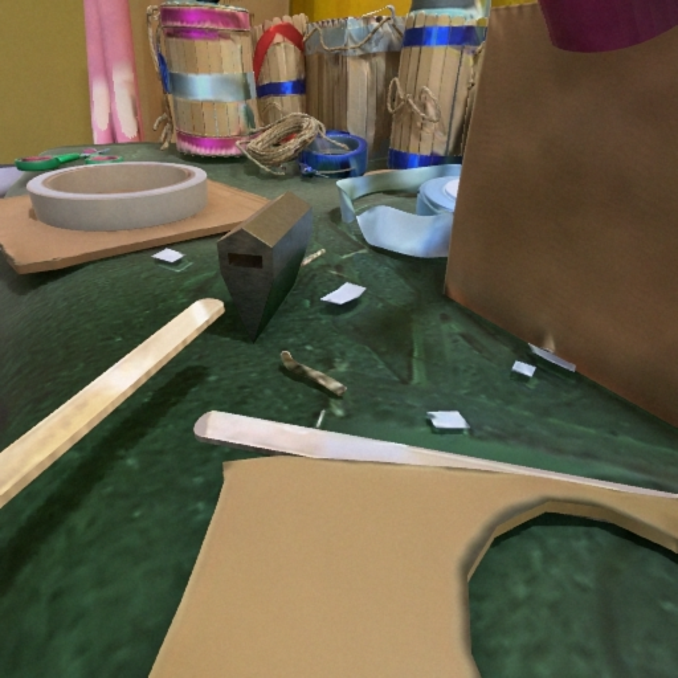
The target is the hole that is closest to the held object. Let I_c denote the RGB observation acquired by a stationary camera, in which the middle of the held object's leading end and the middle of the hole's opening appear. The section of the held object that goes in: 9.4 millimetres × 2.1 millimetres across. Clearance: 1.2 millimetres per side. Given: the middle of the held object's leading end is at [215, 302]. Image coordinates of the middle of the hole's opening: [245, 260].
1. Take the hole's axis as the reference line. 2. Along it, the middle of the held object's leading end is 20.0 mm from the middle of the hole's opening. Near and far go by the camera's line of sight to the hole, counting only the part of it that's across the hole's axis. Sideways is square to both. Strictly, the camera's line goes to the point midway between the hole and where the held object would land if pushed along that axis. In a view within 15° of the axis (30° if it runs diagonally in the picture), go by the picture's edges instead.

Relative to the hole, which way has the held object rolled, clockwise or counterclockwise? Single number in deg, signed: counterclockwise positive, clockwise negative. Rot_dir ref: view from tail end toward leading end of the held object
+2.4
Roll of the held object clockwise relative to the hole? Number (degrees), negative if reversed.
-2.4
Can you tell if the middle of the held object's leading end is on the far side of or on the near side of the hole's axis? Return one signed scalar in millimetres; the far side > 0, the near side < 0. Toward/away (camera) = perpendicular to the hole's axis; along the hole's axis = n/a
+4.8
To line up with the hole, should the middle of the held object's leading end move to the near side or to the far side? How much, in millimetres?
4.8 mm to the near side
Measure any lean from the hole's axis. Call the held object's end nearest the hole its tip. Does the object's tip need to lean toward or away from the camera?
It needs to lean away from the camera.
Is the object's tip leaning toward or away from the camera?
It's leaning toward the camera.
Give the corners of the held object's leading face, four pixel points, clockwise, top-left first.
[204, 297], [226, 300], [227, 307], [205, 303]
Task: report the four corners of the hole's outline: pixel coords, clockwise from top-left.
[227, 252], [262, 255], [263, 268], [229, 265]
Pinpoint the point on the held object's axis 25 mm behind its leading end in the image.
[158, 348]
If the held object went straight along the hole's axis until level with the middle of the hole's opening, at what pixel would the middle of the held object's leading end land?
[242, 275]
